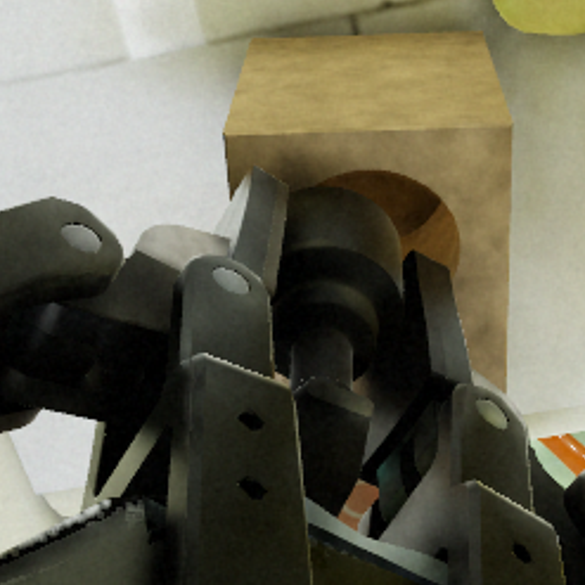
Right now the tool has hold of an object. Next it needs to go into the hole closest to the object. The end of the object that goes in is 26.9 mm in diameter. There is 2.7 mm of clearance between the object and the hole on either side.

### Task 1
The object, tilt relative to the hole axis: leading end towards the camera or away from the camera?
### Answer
away
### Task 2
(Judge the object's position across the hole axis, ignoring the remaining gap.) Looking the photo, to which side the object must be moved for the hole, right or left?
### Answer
Right
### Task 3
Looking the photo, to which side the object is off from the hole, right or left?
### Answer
Left
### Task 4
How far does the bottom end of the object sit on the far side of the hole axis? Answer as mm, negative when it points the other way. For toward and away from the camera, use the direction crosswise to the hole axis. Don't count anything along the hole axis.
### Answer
-0.5
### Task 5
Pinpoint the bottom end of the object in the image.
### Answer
(324, 253)
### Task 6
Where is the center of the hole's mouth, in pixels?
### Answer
(369, 250)
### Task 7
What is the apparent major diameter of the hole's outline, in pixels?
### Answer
181 px
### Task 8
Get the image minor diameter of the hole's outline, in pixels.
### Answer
154 px
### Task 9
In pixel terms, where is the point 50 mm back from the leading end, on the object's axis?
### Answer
(313, 434)
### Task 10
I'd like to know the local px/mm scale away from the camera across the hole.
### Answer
4.8
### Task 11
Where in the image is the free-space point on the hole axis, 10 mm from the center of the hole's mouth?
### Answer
(370, 280)
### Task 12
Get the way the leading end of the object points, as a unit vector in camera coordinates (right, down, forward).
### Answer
[0.00, -0.35, 0.94]
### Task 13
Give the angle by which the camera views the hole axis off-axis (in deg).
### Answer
31°
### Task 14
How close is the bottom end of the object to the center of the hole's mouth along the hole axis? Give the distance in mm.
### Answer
2.3 mm
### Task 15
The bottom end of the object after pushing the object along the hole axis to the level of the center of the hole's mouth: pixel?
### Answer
(325, 246)
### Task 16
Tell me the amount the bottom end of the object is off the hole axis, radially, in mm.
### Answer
8.0 mm
